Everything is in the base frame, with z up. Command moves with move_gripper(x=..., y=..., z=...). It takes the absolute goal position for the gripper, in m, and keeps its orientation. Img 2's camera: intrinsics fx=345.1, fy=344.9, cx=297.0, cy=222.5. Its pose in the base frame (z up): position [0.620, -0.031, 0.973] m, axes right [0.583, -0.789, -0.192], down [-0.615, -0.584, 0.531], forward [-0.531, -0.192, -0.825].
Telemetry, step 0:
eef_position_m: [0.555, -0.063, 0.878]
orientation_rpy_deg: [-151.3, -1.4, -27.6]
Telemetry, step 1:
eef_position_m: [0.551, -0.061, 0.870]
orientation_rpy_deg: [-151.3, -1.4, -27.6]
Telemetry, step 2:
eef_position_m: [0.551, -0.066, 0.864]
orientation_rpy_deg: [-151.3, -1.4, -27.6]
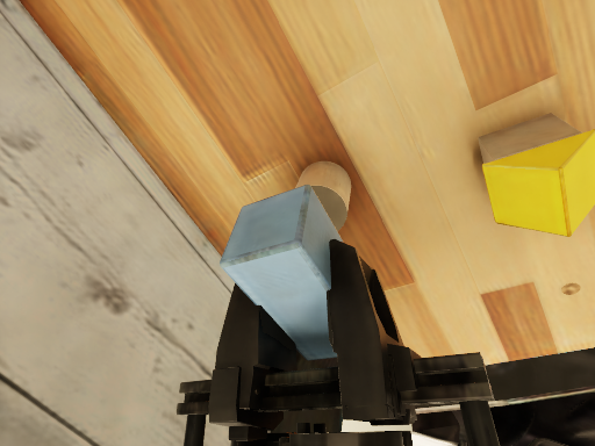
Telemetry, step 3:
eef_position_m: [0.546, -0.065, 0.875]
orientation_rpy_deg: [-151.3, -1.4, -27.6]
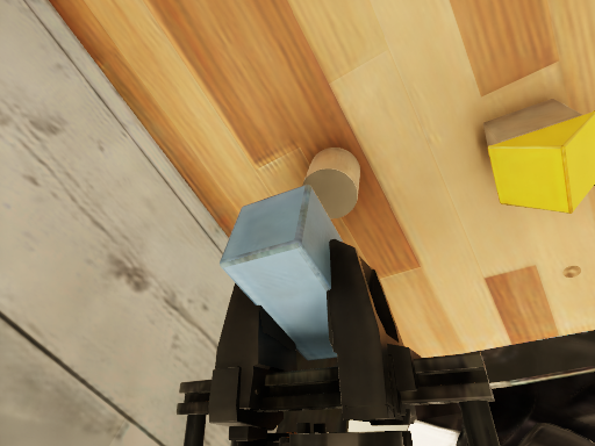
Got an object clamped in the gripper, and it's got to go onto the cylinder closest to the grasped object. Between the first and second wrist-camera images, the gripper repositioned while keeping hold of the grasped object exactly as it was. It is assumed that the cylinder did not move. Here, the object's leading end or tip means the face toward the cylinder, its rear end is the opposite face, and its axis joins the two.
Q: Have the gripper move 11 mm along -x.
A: move_gripper(x=0.535, y=-0.065, z=0.875)
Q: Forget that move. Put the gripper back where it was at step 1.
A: move_gripper(x=0.551, y=-0.061, z=0.870)
